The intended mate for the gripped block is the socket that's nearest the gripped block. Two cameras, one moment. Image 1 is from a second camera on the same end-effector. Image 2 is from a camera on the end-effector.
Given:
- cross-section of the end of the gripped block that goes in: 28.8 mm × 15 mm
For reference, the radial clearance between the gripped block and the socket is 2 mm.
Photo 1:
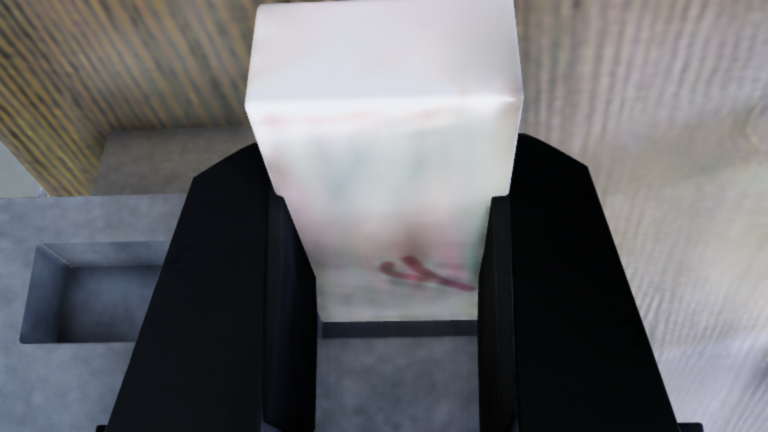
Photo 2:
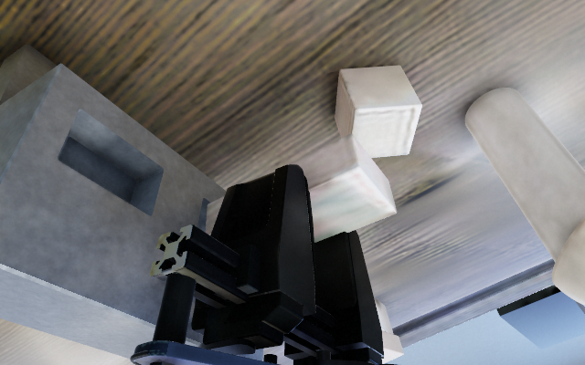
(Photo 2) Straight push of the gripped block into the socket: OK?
Not yet. Tilt the gripped block's back end 6° toward the bottom of the picture and 4° to the near side, pivoting on its leading end. Then push it straight in.
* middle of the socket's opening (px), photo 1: (405, 284)
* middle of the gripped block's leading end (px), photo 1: (404, 282)
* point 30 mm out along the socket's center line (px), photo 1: (398, 219)
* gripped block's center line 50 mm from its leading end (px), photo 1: (389, 102)
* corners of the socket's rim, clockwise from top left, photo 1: (314, 236), (495, 232), (502, 335), (311, 338)
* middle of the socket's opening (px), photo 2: (228, 239)
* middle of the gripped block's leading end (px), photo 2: (231, 238)
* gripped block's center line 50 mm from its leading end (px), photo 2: (349, 185)
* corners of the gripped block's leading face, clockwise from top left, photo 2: (206, 203), (254, 238), (254, 270), (203, 238)
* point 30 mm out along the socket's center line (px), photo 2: (296, 218)
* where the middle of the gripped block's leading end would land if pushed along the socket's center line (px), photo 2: (228, 239)
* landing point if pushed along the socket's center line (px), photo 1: (404, 284)

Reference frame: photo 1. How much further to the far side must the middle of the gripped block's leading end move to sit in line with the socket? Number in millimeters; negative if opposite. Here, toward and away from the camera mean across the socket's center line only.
0.0
